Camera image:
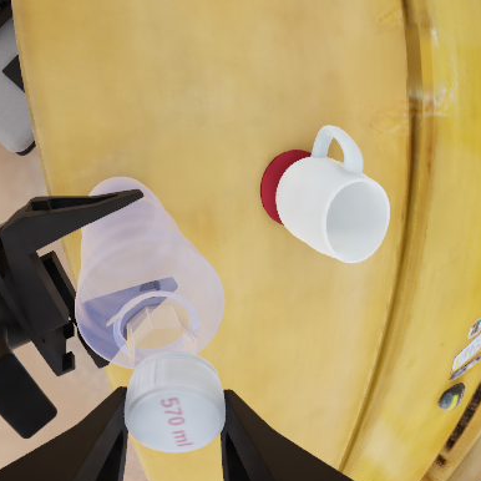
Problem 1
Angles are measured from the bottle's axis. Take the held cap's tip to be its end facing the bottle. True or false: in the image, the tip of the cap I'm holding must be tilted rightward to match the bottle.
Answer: False
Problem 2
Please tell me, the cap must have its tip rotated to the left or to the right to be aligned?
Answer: To the left.
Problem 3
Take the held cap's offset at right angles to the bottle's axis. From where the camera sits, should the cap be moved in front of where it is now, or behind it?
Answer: in front
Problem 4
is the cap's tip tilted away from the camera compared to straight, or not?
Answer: yes
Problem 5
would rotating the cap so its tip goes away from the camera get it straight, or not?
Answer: no
